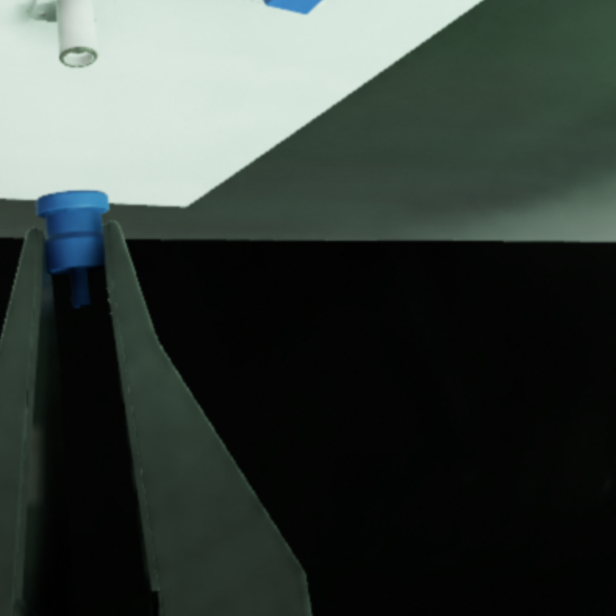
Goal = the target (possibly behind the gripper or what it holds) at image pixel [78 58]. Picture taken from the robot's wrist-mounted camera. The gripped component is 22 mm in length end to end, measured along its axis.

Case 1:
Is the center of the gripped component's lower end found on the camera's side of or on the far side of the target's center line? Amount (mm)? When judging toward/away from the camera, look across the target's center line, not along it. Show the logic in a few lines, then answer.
Leading end at (71, 196), target at (78, 58)
Gap along the axis ≈ 31.7 mm
Pushed straight on, it lands at (62, 59)
Its miss has a component of 0.6 px towards the camera
Scale that way ≈ 2.29 px/mm
Offset = 0.6 / 2.29 = 0.3 mm
So: 0.3 mm to the camera's side
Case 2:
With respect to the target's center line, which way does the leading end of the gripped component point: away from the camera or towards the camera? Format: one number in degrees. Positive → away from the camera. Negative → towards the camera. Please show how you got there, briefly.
If it were straight, the gripped component would be seen about 71° from end-on
It's seen about 79° from end-on
Its tail end leans 79 - 71 = 8° away from the camera, so its leading end points towards the camera
So: -8
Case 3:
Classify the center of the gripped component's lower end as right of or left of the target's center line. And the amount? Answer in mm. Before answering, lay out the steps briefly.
Leading end at (71, 196), target at (78, 58)
Gap along the axis ≈ 31.7 mm
Pushed straight on, it lands at (62, 59)
Its miss has a component of 16.2 px left
Scale that way ≈ 4.6 px/mm
Offset = 16.2 / 4.6 = 3.5 mm
So: 3.5 mm left
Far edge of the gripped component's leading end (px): (72, 203)
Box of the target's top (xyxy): [59, 48, 98, 68]
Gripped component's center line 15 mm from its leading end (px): (78, 271)
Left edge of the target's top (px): (59, 60)
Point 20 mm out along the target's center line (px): (85, 142)
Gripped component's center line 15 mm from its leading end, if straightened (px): (76, 269)
